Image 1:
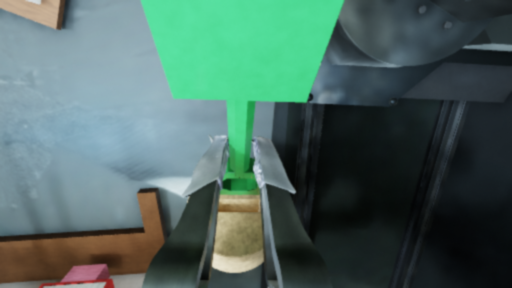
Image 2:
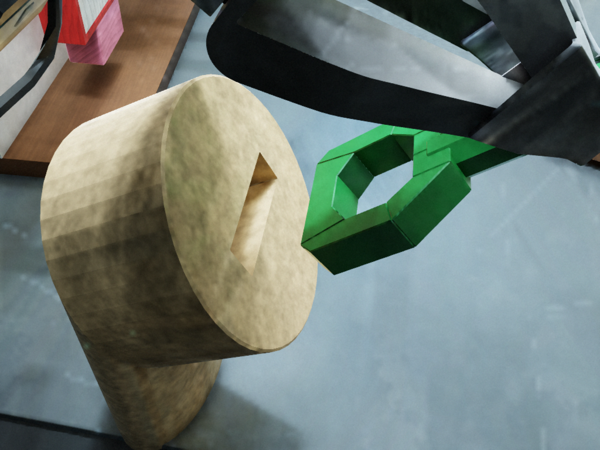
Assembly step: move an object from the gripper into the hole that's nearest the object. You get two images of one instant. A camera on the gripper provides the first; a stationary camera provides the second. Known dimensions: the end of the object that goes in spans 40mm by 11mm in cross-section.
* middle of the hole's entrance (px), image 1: (235, 205)
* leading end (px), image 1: (239, 188)
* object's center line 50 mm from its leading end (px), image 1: (239, 159)
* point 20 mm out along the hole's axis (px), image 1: (235, 193)
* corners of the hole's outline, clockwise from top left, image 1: (212, 199), (259, 199), (260, 211), (210, 212)
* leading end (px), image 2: (320, 213)
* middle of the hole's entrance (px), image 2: (256, 210)
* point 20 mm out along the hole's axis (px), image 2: (316, 194)
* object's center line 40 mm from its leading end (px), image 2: (448, 159)
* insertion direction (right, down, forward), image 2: [-0.88, 0.21, 0.42]
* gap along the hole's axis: 19 mm
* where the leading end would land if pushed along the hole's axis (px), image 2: (263, 227)
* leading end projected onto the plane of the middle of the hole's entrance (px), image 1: (239, 200)
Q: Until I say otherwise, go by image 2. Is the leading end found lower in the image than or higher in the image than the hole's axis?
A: lower
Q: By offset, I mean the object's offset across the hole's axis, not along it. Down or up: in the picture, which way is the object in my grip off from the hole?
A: down
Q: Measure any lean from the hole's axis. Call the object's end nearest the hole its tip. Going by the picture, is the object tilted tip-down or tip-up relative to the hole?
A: tip-down
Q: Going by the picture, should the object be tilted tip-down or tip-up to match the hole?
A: tip-up
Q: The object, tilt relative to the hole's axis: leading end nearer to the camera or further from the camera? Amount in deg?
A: further, 7 degrees
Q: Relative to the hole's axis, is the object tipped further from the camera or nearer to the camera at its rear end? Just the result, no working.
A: nearer
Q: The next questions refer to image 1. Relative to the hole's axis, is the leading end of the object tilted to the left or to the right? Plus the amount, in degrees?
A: 0 degrees
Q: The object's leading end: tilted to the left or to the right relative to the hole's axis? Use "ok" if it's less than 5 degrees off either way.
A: ok
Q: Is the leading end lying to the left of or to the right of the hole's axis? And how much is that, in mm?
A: right, 3 mm
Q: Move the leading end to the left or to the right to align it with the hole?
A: left
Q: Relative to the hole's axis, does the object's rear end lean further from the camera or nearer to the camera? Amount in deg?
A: nearer, 11 degrees
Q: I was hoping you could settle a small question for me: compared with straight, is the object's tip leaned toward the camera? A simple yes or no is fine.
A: No
